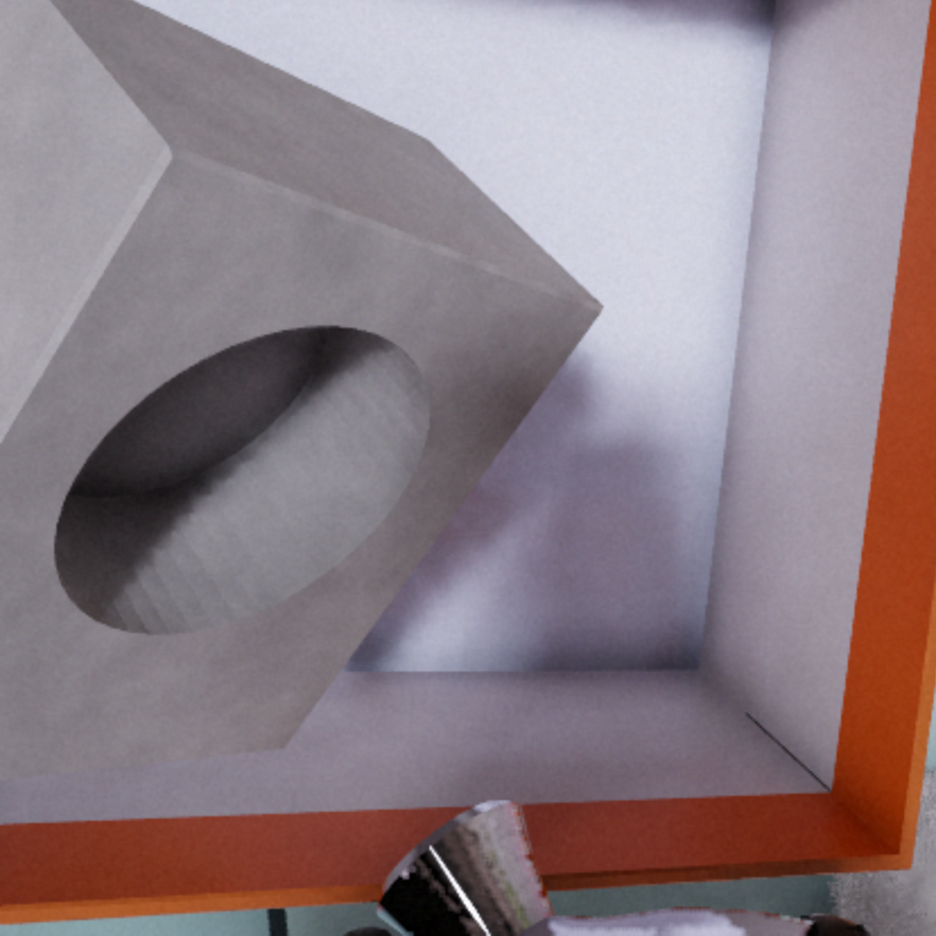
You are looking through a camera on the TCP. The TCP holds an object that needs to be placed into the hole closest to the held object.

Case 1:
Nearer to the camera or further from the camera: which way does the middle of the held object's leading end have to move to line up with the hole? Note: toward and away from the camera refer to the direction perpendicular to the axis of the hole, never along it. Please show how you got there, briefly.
Leading end at (443, 848), hole at (258, 488)
Gap along the axis ≈ 35.4 mm
Pushed straight in, it lands at (237, 535)
Its miss has a component of 27.8 px further from the camera
Scale that way ≈ 6.62 px/mm
Offset = 27.8 / 6.62 = 4.2 mm
So: nearer

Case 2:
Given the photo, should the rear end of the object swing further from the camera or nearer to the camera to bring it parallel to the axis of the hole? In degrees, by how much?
5° nearer

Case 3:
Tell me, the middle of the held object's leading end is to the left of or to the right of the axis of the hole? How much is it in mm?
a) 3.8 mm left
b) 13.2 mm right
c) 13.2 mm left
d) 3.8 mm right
a

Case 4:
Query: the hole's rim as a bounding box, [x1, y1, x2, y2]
[54, 325, 430, 634]

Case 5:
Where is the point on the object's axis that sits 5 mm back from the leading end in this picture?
(480, 905)

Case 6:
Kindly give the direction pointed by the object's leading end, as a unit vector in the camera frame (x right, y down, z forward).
[-0.60, -0.65, 0.47]
